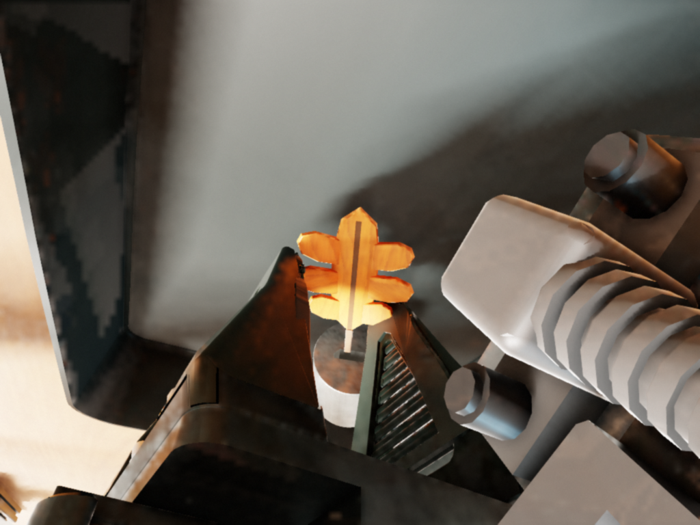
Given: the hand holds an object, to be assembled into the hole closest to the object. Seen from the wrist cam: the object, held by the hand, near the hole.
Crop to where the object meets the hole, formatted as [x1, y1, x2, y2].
[290, 270, 430, 410]
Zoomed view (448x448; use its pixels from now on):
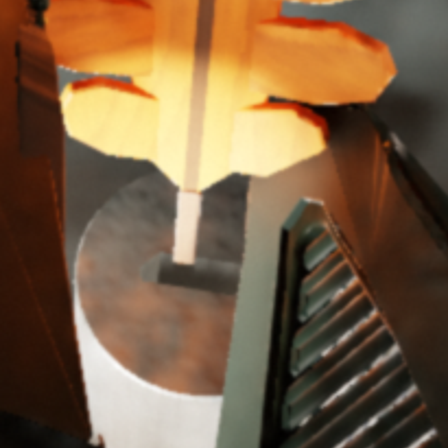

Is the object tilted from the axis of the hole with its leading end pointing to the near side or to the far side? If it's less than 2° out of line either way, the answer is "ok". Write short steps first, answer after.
Leading end at x=184, y=257
30 mm back along its center line: x=200, y=79
If it were straight, that would be at x=201, y=116
The difference has a component of 38.9 px to the far side
At about 8.58 px/mm, that's 38.9 / 8.58 = 4.5 mm
Its tail end leans asin(4.5 / 30) = 9° that way, so its leading end points to the near side
Final answer: Near side

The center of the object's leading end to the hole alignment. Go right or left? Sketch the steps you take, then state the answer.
Leading end at x=184, y=257, hole at x=204, y=274
Gap along the axis ≈ 2.9 mm
Pushed straight in, it lands at x=183, y=269
Its miss has a component of 21.1 px left
Scale that way ≈ 8.75 px/mm
Offset = 21.1 / 8.75 = 2.4 mm
Final answer: Right

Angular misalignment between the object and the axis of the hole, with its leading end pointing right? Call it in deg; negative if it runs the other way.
+1

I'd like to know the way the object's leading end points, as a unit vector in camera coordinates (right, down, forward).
[-0.06, 0.72, 0.69]
